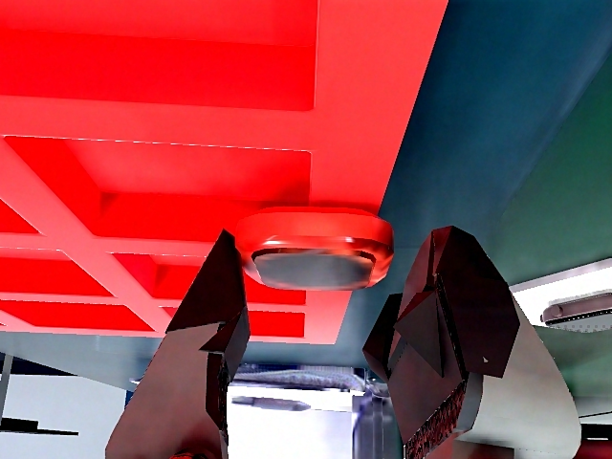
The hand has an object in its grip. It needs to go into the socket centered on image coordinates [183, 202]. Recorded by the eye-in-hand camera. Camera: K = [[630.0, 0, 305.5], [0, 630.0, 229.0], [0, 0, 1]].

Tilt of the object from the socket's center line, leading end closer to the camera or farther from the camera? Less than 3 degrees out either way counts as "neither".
neither
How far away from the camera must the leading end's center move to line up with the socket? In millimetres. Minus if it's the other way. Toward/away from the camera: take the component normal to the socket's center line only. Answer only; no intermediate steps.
-9.9
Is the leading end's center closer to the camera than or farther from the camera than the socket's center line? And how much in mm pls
9.9 mm farther
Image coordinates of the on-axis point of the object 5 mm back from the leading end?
(314, 254)
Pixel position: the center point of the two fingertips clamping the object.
(317, 243)
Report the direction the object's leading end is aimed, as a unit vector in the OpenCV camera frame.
[0.03, -0.95, 0.31]
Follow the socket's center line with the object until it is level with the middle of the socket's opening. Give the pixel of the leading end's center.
(315, 227)
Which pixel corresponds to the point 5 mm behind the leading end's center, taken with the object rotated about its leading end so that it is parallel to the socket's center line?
(314, 254)
